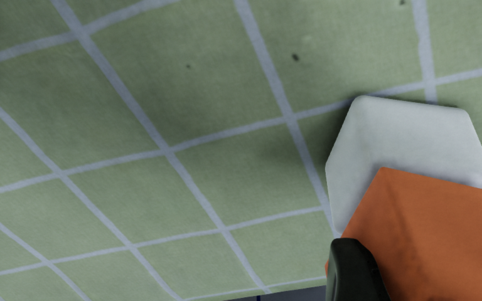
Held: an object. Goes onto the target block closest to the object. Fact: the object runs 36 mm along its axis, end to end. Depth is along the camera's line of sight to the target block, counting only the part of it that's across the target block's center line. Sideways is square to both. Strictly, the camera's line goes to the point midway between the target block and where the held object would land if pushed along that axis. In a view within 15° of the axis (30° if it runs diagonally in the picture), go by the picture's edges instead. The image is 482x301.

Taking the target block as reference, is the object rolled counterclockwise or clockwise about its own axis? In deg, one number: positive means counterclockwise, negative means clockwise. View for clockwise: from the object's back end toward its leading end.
-6
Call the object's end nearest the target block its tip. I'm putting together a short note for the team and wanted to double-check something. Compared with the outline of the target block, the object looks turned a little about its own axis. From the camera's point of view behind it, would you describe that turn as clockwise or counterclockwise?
Clockwise
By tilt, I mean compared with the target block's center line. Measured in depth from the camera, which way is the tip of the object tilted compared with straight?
Away from the camera
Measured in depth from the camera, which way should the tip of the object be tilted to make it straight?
Toward the camera
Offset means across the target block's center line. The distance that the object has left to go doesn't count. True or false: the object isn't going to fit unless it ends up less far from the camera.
False
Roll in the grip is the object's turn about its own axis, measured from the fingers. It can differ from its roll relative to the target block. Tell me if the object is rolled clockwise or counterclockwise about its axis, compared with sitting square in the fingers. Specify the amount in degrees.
Clockwise, 16°
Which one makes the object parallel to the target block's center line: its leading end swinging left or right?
Right
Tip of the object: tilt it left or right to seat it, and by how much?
Right by 5°
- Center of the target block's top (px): (410, 212)
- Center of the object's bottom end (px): (414, 231)
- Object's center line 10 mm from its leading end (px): (426, 263)
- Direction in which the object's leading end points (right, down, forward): [-0.01, -0.61, 0.80]
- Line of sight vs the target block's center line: 56°
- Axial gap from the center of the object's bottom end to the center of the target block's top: 9.1 mm
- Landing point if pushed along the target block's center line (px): (406, 202)
